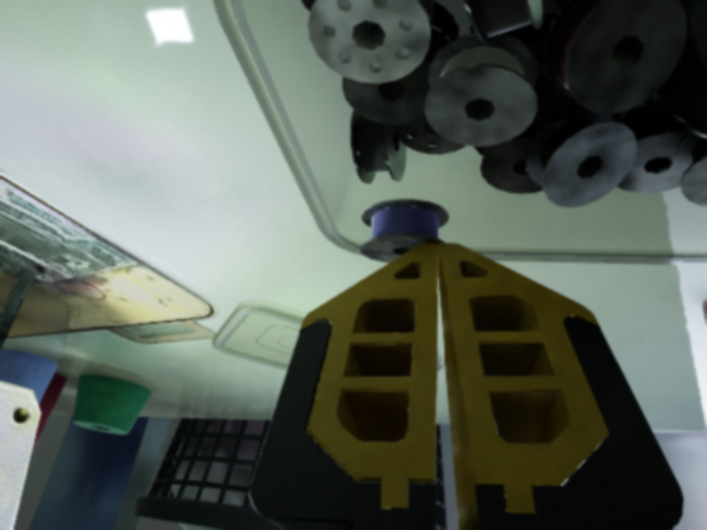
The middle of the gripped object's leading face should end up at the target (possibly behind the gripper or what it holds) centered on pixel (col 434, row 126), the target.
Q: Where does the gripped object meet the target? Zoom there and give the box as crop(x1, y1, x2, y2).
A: crop(270, 60, 510, 300)
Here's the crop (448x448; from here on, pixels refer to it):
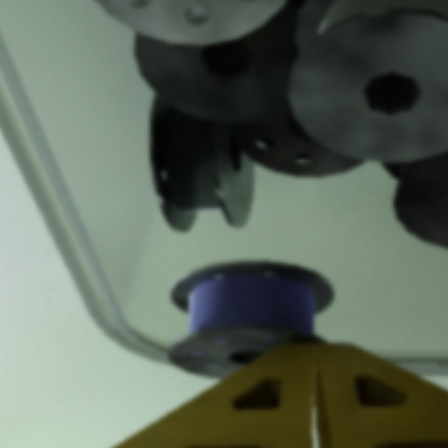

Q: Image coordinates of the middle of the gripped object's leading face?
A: (251, 293)

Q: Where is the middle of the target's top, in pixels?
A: (307, 126)

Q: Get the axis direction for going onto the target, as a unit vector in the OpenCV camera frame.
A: [0.14, -0.87, 0.46]

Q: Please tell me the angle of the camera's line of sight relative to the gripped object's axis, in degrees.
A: 68

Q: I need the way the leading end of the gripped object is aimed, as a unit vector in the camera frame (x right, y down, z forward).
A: [0.04, -0.96, 0.29]

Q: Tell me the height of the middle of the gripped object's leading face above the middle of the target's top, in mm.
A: 22.6

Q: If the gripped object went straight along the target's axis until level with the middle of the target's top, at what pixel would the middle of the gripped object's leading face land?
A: (267, 158)

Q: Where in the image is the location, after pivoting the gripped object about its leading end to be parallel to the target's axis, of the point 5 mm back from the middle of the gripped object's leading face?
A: (248, 326)

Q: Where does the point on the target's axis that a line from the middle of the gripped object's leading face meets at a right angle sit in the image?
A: (294, 265)

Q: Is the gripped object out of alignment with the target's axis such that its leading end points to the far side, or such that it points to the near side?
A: near side

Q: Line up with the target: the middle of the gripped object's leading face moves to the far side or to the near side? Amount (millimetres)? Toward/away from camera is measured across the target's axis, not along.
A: 7.0 mm to the near side

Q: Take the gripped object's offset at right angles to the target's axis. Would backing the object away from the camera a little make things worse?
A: Yes

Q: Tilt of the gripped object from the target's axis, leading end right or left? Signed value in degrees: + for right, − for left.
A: -5

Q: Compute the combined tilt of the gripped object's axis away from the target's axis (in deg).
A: 13
